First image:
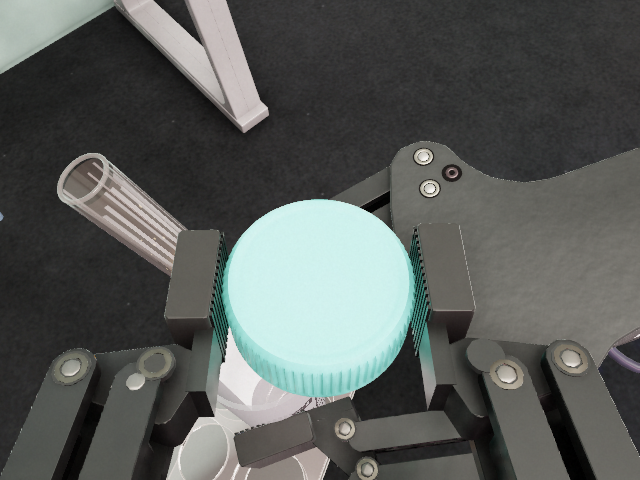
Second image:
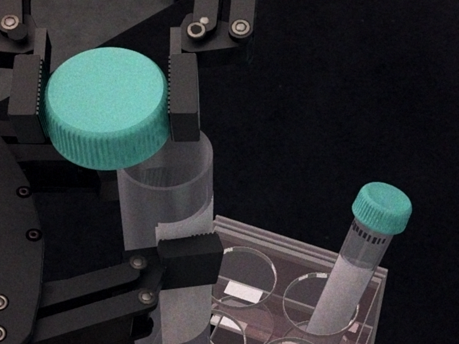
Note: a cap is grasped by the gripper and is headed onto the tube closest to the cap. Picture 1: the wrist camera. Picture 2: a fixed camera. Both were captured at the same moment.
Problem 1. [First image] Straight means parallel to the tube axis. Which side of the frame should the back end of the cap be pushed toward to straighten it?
Left
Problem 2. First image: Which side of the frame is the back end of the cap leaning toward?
Right
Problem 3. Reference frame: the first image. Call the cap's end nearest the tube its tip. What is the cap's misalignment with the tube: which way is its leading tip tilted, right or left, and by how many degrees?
Left, 2 degrees
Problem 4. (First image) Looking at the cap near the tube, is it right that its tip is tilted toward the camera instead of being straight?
Yes
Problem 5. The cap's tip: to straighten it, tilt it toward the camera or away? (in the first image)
Away, by 3°.
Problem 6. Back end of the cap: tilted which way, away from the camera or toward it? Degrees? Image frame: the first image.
Away from the camera, 3°
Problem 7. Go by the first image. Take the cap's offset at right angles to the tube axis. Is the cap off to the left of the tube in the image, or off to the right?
It's off to the right.
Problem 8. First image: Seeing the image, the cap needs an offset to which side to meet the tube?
The left
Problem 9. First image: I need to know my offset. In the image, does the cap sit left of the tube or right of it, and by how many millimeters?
Right of it, 14 mm
